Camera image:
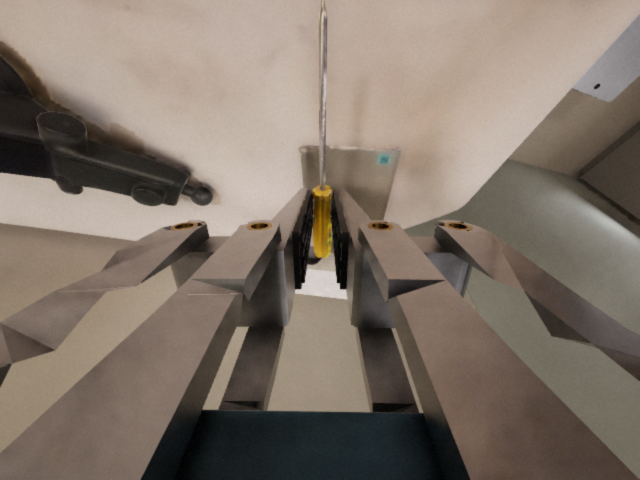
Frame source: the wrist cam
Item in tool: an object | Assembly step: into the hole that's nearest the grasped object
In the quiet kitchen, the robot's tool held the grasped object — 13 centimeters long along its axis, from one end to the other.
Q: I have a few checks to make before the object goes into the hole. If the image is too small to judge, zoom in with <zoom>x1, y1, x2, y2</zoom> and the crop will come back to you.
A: <zoom>270, 180, 370, 280</zoom>
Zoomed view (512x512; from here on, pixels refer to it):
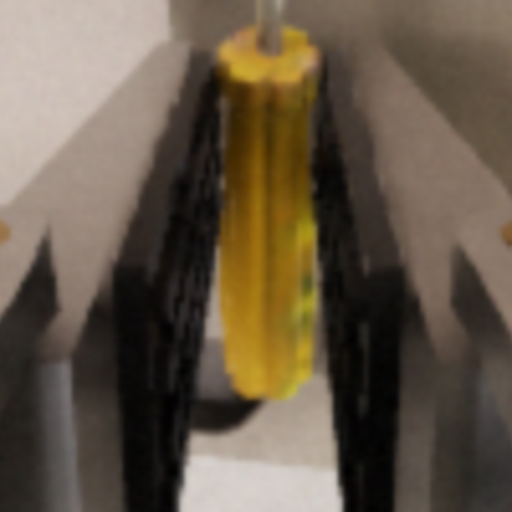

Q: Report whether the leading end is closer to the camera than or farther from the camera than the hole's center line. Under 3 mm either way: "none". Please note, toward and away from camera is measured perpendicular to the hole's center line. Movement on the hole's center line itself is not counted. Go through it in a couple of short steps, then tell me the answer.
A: Leading end at (269, 374), hole at (207, 382)
Gap along the axis ≈ 3.8 mm
Pushed straight in, it lands at (269, 390)
Its miss has a component of 9.9 px closer to the camera
Scale that way ≈ 5.23 px/mm
Offset = 9.9 / 5.23 = 1.9 mm
Final answer: none

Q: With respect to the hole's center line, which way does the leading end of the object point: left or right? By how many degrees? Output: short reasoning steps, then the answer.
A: Leading end at (269, 374)
50 mm back along its center line: (268, 104)
If it were straight, that would be at (269, 98)
The difference has a component of 1.8 px left
At about 8.75 px/mm, that's 1.8 / 8.75 = 0.2 mm
Its tail end leans asin(0.2 / 50) = 0° that way
Final answer: 0°

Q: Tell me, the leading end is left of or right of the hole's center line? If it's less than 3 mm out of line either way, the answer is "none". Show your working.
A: Leading end at (269, 374), hole at (207, 382)
Gap along the axis ≈ 3.8 mm
Pushed straight in, it lands at (269, 390)
Its miss has a component of 61.7 px right
Scale that way ≈ 6.69 px/mm
Offset = 61.7 / 6.69 = 9.2 mm
Final answer: right
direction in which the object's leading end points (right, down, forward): [0.01, 0.66, 0.75]
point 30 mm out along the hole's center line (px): (198, 238)
